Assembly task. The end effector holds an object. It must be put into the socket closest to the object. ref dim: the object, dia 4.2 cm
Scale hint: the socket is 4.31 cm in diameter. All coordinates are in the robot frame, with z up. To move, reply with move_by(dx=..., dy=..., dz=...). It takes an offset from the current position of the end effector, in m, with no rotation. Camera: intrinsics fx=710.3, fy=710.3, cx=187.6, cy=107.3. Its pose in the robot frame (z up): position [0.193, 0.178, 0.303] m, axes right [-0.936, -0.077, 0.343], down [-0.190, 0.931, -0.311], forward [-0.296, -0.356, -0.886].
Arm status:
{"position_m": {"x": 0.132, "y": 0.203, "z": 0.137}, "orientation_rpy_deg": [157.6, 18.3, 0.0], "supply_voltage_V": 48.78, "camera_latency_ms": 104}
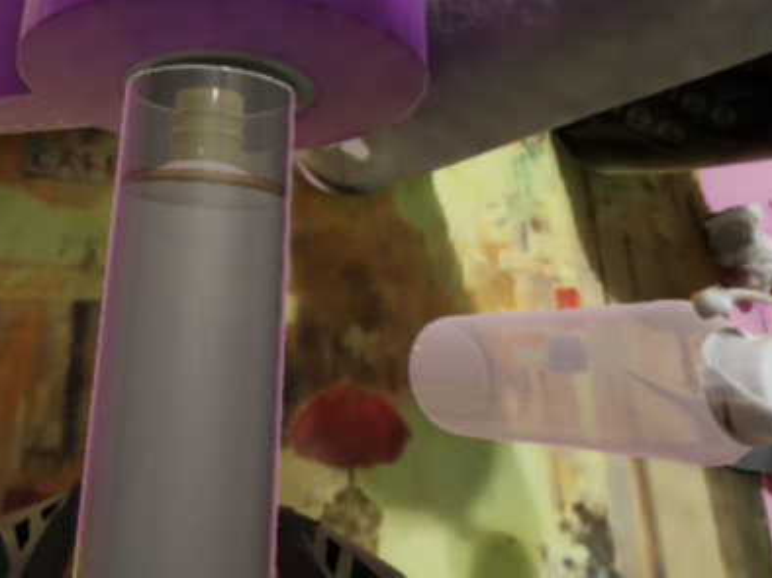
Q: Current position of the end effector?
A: {"x": 0.132, "y": 0.203, "z": 0.137}
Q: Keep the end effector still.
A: move_by(dx=0.000, dy=0.000, dz=0.000)
